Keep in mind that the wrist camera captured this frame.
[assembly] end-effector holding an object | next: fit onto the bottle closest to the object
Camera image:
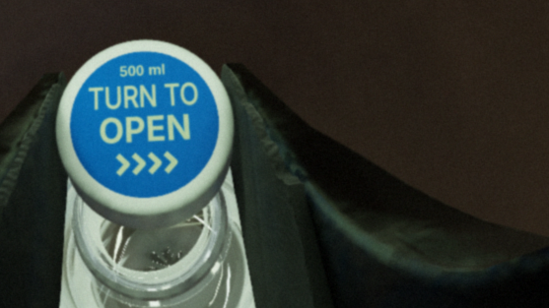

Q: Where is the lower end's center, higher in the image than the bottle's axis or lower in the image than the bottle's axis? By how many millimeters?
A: higher, 11.4 mm
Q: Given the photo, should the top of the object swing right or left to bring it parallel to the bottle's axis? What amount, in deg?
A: left, 1°
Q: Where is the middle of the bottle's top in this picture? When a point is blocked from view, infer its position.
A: (145, 207)
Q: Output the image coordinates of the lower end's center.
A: (147, 142)
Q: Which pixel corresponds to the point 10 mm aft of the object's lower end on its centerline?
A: (145, 128)
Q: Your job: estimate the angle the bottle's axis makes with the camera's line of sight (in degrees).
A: 9°
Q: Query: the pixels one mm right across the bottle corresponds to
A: 5.6
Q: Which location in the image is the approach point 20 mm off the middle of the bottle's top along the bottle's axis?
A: (138, 188)
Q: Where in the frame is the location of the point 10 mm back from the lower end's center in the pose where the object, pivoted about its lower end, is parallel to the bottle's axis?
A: (144, 129)
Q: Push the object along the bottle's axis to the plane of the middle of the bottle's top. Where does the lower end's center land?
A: (147, 143)
